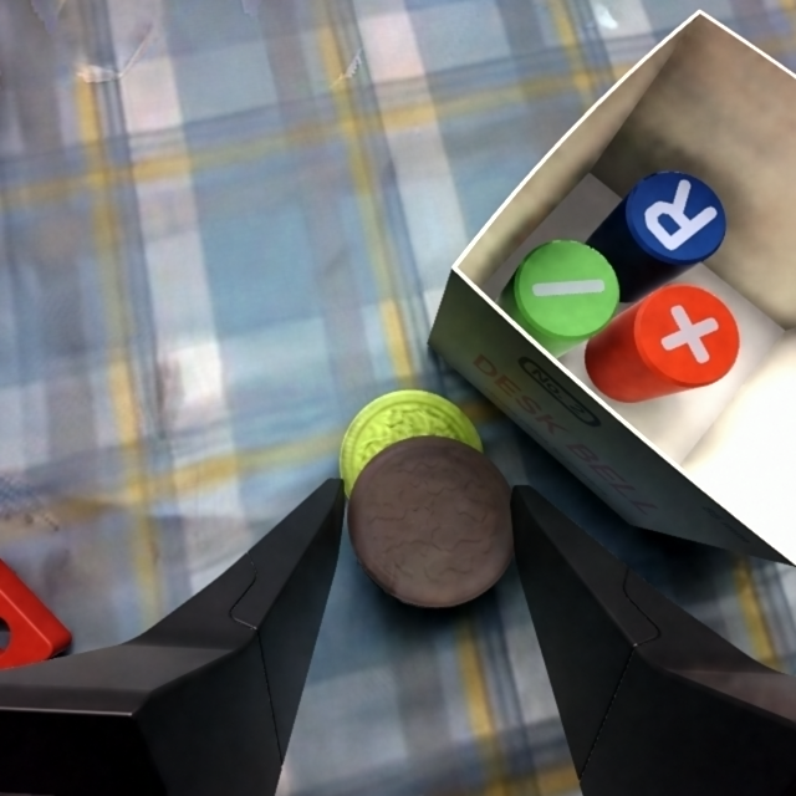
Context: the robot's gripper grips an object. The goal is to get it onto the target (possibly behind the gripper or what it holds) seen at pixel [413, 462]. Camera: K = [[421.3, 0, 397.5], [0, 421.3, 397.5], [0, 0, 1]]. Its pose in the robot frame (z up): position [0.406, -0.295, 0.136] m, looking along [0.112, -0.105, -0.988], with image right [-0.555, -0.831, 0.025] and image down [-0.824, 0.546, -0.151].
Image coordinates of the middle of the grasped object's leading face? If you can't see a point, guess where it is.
(431, 518)
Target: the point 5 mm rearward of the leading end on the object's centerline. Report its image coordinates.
(432, 513)
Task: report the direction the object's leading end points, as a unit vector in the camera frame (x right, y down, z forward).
[0.01, 0.51, 0.86]
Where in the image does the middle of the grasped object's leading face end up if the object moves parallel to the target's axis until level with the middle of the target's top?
(427, 513)
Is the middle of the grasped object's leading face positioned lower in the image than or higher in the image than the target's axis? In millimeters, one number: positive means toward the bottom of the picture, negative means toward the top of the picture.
+15.2
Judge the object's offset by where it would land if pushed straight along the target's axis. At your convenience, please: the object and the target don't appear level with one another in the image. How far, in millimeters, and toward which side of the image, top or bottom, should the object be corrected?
Toward the top, 15.2 mm
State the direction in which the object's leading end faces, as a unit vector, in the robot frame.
[-0.33, 0.18, -0.93]
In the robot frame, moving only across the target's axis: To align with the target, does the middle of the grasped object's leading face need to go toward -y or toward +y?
-y
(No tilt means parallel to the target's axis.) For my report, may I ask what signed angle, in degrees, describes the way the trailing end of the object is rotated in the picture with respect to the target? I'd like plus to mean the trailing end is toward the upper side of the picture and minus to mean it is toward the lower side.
+21.9°
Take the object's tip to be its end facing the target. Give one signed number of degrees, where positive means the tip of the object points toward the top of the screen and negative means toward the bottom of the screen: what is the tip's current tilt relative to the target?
-21.9
